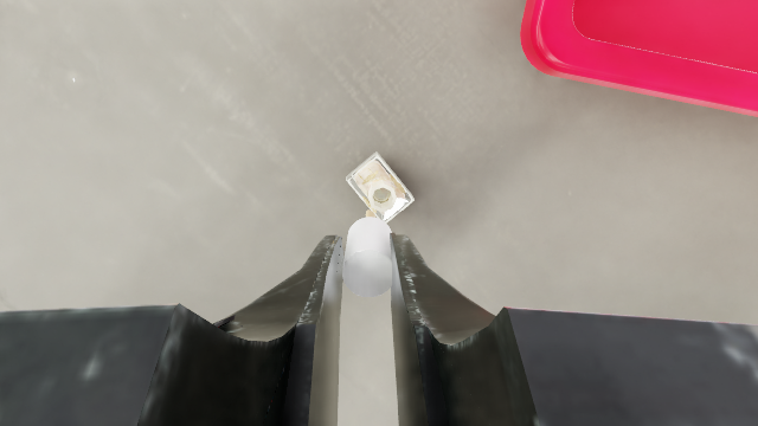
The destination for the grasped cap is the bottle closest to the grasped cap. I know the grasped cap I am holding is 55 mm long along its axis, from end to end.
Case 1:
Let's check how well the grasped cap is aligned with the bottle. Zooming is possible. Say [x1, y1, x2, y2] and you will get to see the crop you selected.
[310, 150, 430, 270]
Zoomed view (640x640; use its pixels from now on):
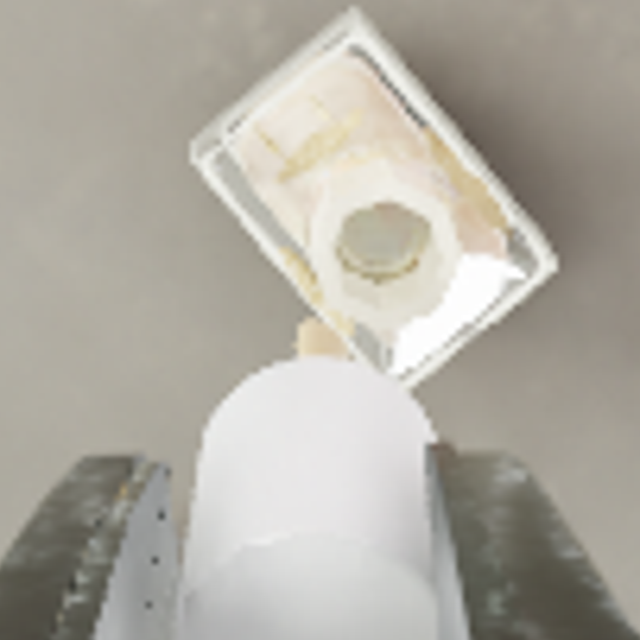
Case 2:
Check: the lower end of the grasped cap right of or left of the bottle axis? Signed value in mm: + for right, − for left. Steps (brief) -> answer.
Leading end at (324, 335), bottle at (386, 255)
Gap along the axis ≈ 0.9 mm
Pushed straight in, it lands at (324, 333)
Its miss has a component of 61.9 px left
Scale that way ≈ 13.72 px/mm
Offset = 61.9 / 13.72 = 4.5 mm
So: -4.5
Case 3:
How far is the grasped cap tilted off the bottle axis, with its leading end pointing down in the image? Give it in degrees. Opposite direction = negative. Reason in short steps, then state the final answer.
Leading end at (324, 335)
50 mm back along its center line: (314, 623)
If it were straight, that would be at (327, 481)
The difference has a component of 145.5 px down in the image
At about 18.19 px/mm, that's 145.5 / 18.19 = 8.0 mm
Its tail end leans asin(8.0 / 50) = 9° that way, so its leading end points up in the image
So: -9
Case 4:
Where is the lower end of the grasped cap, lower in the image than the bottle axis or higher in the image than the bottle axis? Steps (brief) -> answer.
Leading end at (324, 335), bottle at (386, 255)
Gap along the axis ≈ 0.9 mm
Pushed straight in, it lands at (324, 333)
Its miss has a component of 77.2 px down in the image
Scale that way ≈ 13.59 px/mm
Offset = 77.2 / 13.59 = 5.7 mm
So: Lower
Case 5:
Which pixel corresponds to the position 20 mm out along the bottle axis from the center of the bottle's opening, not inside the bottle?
(394, 294)
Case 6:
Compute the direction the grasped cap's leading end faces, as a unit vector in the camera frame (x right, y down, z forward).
[-0.01, -0.31, 0.95]
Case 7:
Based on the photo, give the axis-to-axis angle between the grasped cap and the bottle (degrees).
9°
